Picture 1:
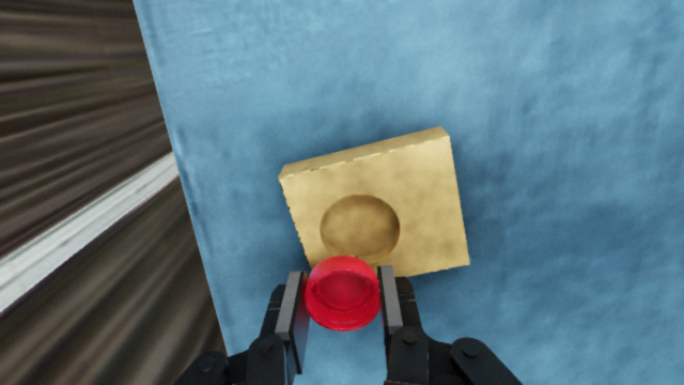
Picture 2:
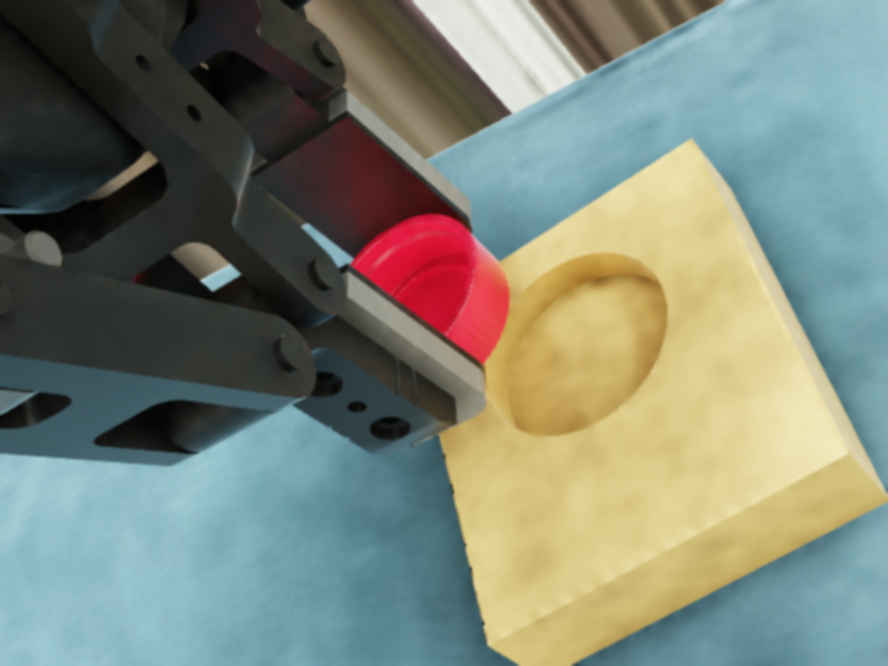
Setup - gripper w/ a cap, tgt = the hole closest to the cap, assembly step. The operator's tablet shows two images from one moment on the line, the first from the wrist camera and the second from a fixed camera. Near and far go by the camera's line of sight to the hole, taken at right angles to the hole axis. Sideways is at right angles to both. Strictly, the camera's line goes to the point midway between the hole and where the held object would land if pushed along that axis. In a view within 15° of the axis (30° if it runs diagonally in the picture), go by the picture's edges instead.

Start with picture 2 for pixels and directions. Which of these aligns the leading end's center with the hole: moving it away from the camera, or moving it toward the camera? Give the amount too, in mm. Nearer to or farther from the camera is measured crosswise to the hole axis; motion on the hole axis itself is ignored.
toward, 19.9 mm
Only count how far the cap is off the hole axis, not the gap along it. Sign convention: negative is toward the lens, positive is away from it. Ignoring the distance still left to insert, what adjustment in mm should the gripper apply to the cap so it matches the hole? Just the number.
-19.9
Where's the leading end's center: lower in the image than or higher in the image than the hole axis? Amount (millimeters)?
lower, 13.9 mm
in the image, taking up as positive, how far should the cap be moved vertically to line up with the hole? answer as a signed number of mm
+13.9 mm
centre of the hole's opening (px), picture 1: [359, 231]
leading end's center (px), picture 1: [343, 284]
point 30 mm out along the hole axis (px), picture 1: [360, 270]
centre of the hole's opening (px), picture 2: [573, 341]
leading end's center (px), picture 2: [438, 327]
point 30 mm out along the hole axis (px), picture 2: [475, 248]
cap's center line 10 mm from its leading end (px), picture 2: [404, 300]
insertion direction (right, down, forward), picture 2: [0.57, 0.49, 0.66]
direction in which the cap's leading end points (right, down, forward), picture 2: [0.58, 0.47, 0.66]
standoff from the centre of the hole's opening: 7.4 mm
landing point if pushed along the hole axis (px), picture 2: [461, 347]
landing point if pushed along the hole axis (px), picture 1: [343, 274]
